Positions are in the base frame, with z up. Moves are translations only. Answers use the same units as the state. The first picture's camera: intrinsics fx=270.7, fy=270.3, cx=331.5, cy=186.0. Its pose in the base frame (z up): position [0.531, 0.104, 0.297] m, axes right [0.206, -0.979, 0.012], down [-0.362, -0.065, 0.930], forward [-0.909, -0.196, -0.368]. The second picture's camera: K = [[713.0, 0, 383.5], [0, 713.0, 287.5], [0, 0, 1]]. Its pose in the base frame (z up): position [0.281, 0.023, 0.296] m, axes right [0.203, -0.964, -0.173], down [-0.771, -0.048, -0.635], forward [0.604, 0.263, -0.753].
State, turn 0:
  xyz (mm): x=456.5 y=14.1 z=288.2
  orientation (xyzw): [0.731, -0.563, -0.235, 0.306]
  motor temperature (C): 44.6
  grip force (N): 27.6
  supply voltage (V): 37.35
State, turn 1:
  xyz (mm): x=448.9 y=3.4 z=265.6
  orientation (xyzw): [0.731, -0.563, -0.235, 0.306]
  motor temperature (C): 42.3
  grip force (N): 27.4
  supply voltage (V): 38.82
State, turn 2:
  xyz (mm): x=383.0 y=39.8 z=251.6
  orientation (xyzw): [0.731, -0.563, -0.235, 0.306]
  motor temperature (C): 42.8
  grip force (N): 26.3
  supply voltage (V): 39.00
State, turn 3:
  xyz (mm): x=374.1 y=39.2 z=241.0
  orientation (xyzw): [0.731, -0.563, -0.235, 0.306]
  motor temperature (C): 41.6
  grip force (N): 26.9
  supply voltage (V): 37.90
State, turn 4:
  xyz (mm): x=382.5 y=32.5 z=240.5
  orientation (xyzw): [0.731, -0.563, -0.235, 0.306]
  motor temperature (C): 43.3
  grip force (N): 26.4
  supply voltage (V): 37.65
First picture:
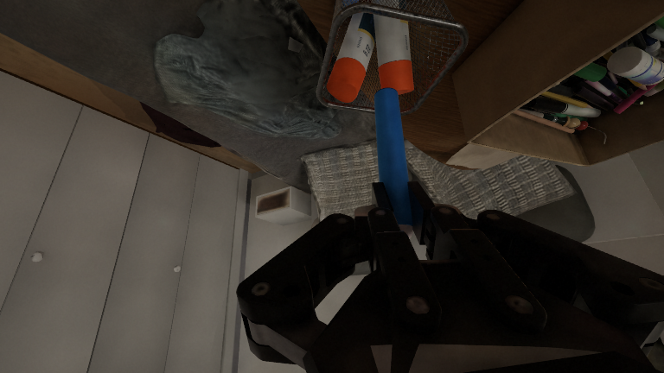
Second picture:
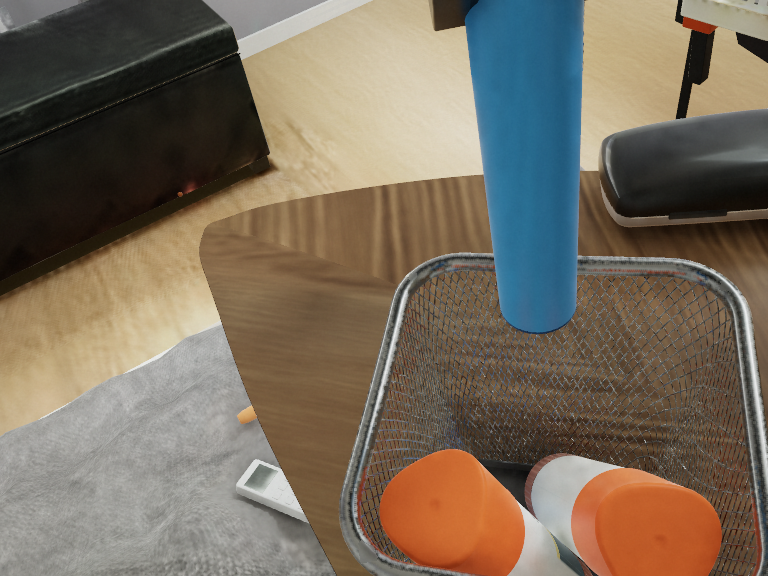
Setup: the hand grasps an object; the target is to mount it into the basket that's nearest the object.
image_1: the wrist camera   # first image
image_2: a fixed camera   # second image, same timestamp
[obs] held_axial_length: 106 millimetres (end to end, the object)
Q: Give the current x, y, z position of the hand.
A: x=382.5 y=32.5 z=240.5
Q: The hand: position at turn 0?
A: x=456.5 y=14.1 z=288.2
